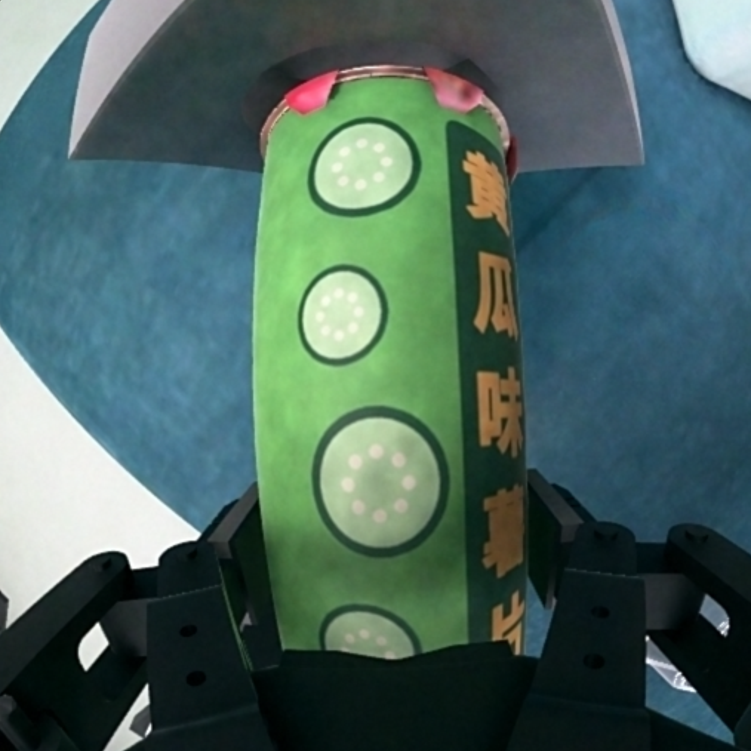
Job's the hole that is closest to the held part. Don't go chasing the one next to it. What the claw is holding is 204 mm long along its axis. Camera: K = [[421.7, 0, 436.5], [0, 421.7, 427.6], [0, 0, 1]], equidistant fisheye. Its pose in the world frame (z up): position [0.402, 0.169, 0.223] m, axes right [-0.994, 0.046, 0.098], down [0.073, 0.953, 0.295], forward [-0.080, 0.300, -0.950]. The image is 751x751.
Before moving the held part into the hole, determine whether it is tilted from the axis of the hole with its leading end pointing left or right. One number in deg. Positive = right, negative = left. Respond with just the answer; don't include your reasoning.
2
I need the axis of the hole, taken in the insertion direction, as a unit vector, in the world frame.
[0.00, -1.00, 0.00]
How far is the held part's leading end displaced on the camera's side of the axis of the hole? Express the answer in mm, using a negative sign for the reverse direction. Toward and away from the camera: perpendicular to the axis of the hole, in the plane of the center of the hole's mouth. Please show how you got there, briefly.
Leading end at [388, 148], hole at [372, 108]
Gap along the axis ≈ 11.9 mm
Pushed straight in, it lands at [387, 112]
Its miss has a component of 5.0 px away from the camera
Scale that way ≈ 1.44 px/mm
Offset = 5.0 / 1.44 = 3.5 mm
Answer: -3.5
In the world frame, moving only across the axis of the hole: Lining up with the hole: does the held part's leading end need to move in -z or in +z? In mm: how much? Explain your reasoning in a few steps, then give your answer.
Move right ≈ -3.9 mm, along [-1.00, 0.00, -0.02]
Move away from the camera ≈ -3.5 mm, along [0.02, 0.00, -1.00]
z: -3.9 × -0.02 + -3.5 × -1.0 = 3.6 mm
Answer: +z, 3.6 mm
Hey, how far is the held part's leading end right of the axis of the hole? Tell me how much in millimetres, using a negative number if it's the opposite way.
3.9
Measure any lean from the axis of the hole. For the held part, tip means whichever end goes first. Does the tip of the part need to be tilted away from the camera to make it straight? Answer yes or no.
no
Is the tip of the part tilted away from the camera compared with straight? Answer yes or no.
yes
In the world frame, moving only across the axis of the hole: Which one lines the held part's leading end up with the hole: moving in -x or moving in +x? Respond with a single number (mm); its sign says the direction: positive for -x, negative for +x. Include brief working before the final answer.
Move right ≈ -3.9 mm, along [-1.00, 0.00, -0.02]
Move away from the camera ≈ -3.5 mm, along [0.02, 0.00, -1.00]
x: -3.9 × -1.0 + -3.5 × 0.02 = 3.8 mm
Answer: -3.8
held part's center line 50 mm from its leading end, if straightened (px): [396, 321]
